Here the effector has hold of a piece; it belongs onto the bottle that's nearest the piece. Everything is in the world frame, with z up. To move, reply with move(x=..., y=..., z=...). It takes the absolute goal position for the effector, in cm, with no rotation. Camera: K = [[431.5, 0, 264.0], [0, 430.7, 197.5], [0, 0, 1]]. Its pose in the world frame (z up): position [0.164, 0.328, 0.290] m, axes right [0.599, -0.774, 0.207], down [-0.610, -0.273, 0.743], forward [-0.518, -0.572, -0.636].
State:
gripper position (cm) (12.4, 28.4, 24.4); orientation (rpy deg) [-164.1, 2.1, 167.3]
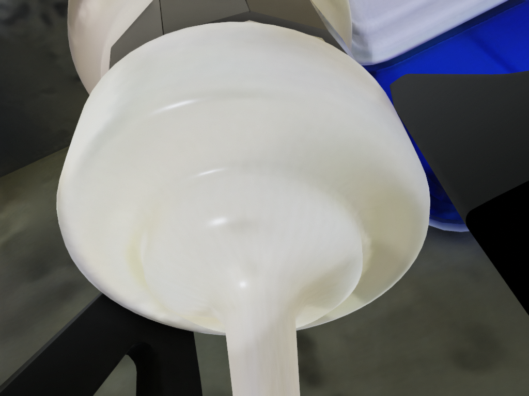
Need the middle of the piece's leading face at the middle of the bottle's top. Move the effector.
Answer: move(x=12.4, y=28.3, z=23.6)
